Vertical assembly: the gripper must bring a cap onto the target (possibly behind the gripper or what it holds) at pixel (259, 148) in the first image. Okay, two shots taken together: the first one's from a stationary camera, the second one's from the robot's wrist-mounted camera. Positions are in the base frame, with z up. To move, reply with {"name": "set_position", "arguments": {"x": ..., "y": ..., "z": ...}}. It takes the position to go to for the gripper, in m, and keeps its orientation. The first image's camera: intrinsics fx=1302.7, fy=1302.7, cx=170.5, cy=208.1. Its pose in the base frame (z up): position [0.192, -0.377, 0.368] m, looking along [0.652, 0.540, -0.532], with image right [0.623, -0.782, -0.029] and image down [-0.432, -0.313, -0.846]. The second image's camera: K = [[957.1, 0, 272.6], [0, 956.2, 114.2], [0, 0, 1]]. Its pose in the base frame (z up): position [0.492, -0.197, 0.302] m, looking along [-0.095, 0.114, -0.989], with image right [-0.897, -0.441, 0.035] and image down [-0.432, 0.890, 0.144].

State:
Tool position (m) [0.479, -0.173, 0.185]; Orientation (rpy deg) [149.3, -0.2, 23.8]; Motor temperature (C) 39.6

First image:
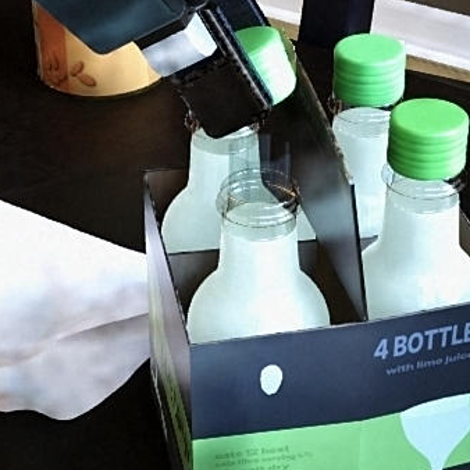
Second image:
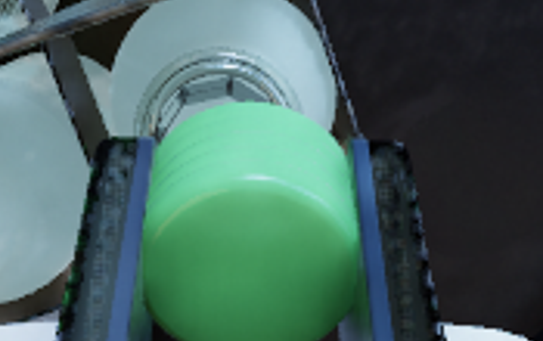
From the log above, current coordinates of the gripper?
[0.479, -0.173, 0.185]
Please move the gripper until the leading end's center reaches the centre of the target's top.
{"name": "set_position", "arguments": {"x": 0.483, "y": -0.171, "z": 0.164}}
